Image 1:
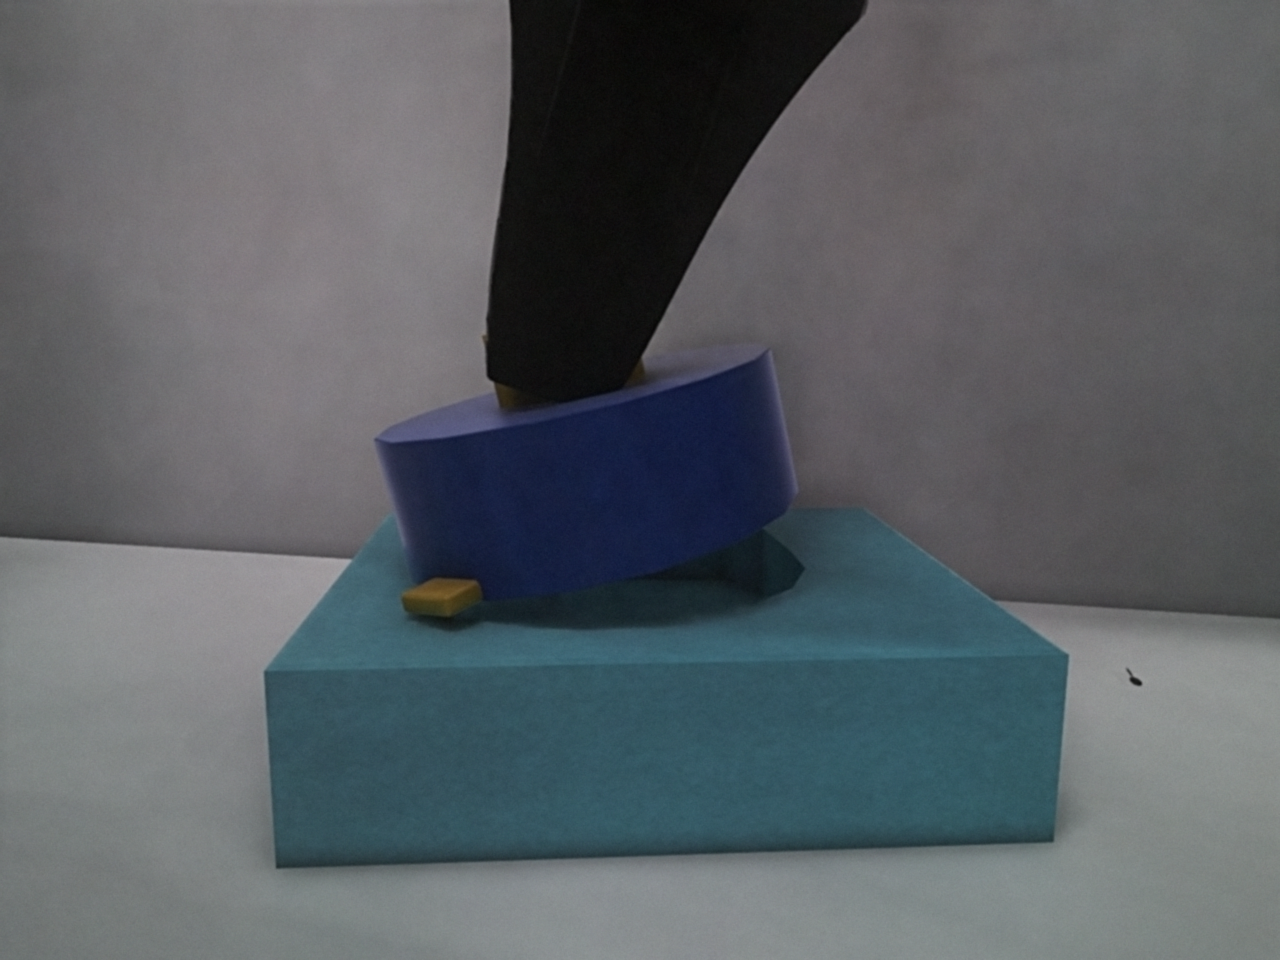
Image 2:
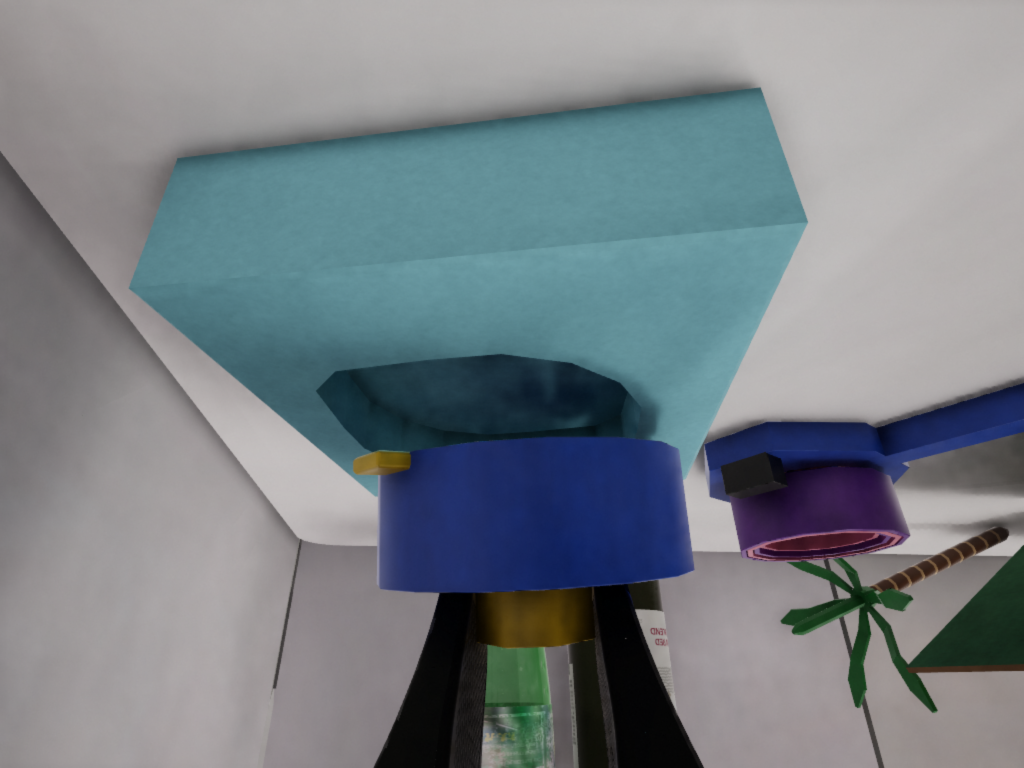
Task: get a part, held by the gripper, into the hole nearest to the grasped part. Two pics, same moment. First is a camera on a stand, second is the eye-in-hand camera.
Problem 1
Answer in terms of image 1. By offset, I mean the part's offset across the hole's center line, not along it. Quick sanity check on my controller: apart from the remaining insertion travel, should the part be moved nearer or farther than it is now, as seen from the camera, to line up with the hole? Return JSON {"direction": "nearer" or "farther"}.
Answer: {"direction": "farther"}
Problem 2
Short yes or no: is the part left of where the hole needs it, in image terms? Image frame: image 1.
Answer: Yes
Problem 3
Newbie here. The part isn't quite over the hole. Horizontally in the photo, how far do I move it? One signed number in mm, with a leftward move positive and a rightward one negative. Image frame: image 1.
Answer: -1.7 mm
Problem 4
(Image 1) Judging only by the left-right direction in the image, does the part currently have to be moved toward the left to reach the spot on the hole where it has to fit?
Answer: No
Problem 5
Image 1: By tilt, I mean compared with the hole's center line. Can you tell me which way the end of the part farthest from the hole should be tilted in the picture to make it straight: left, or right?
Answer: Right
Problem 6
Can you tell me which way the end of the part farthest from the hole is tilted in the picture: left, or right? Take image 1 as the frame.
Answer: Left
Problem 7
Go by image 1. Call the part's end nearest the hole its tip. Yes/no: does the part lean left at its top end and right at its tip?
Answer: yes
